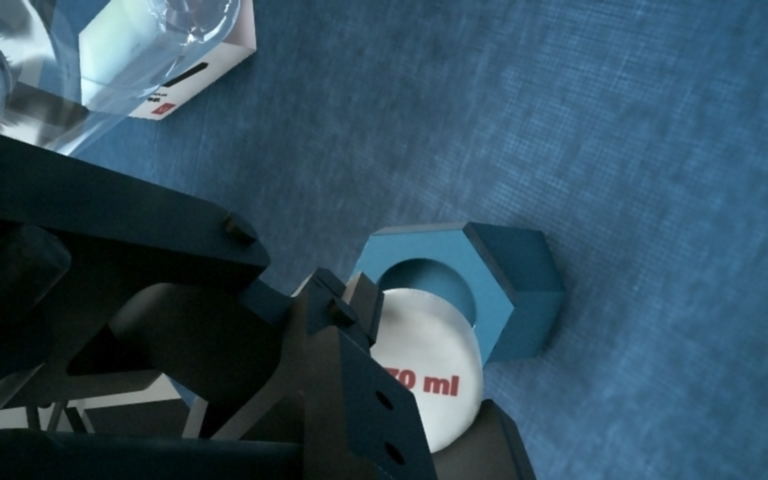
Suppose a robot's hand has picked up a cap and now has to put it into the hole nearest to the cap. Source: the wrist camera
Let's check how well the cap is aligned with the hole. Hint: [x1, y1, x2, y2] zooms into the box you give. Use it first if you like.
[260, 130, 610, 480]
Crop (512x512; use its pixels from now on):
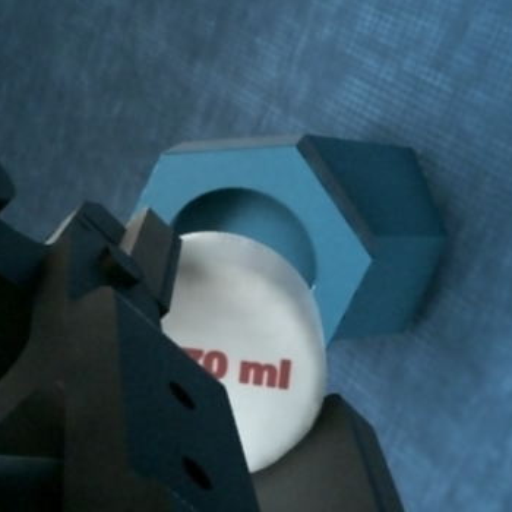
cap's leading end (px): (217, 329)
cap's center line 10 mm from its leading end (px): (213, 356)
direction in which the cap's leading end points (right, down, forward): [0.09, -0.23, 0.97]
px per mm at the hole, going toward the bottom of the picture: 4.5
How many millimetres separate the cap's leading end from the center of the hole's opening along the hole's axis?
Can't tell exactly when looking along the axis: about 53 to 76 mm. A look from the side would settle it.
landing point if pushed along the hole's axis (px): (261, 248)
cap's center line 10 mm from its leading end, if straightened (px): (207, 348)
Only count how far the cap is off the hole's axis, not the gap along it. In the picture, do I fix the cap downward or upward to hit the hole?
Fix it downward in the picture.
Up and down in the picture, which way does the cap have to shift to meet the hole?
Down
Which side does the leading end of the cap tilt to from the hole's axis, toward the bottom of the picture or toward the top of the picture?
up
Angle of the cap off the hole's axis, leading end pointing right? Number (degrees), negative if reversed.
-5.1
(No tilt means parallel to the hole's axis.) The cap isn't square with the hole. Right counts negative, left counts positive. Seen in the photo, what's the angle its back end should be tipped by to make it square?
5.1°
